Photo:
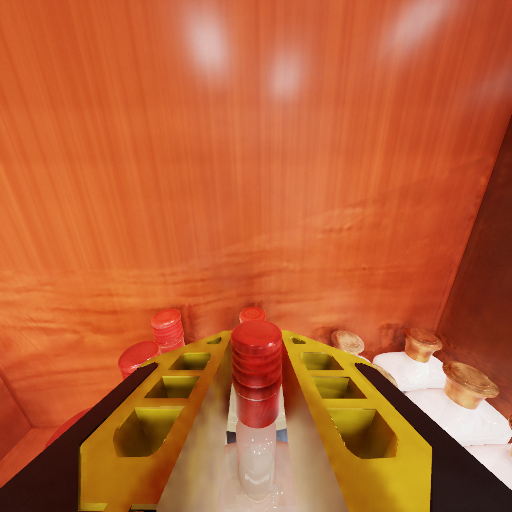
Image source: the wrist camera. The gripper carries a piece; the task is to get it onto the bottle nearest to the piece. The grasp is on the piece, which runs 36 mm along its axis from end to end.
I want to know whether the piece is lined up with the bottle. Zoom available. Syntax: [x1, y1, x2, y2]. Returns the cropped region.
[150, 292, 370, 512]
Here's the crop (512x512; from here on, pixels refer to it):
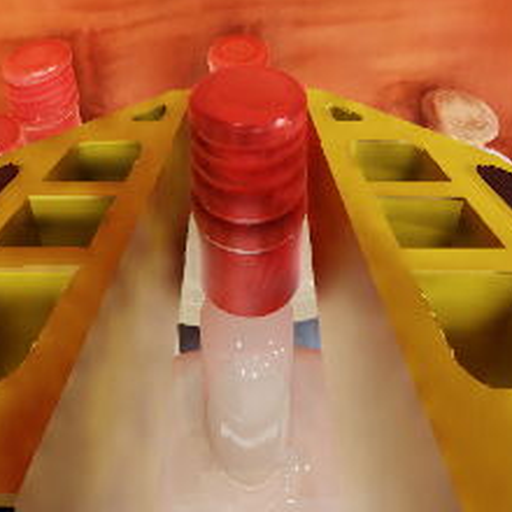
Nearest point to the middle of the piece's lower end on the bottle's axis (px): (245, 285)
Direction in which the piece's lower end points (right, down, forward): [0.01, 0.99, 0.12]

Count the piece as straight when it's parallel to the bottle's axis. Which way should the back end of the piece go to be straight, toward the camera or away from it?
Toward the camera, by 11°.

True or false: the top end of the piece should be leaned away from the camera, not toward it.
False
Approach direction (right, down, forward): [0.02, 0.95, 0.30]

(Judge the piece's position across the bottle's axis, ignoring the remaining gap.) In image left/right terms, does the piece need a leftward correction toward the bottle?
Yes
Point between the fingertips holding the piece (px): (248, 110)
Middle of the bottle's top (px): (246, 317)
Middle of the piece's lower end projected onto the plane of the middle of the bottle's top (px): (250, 295)
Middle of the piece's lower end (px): (250, 264)

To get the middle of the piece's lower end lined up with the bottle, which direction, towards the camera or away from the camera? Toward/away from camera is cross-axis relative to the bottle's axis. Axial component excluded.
Towards

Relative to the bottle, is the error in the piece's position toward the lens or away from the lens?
Away from the lens
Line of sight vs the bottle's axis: 28°

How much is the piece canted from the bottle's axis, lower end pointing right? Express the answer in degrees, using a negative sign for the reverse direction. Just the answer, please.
-1
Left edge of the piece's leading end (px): (197, 266)
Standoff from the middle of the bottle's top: 9.1 mm
